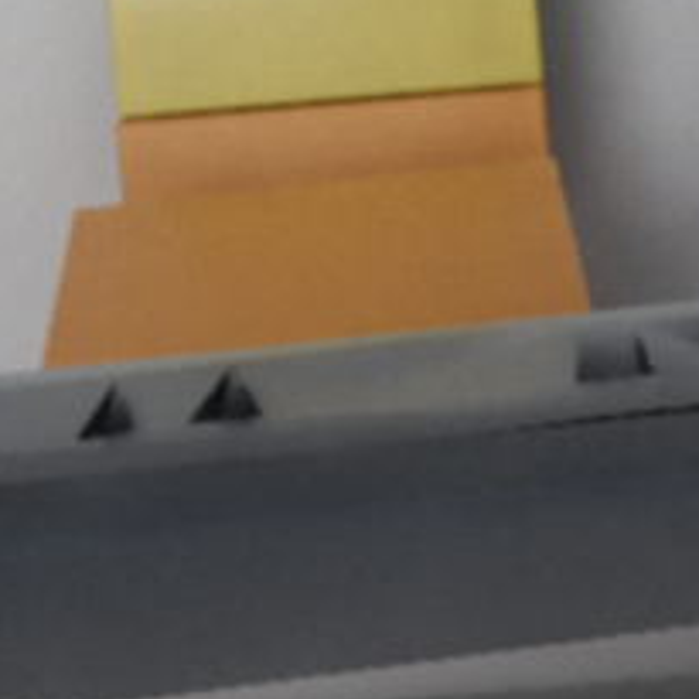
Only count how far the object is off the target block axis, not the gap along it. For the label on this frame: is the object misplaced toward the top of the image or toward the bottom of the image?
Bottom

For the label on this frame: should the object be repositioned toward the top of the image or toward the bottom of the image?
Top

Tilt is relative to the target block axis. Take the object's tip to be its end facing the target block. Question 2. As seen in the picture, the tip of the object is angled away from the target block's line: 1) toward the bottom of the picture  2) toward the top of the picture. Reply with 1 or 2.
2

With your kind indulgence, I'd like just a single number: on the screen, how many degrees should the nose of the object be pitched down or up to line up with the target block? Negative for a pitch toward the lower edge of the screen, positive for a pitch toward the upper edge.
-16.4°
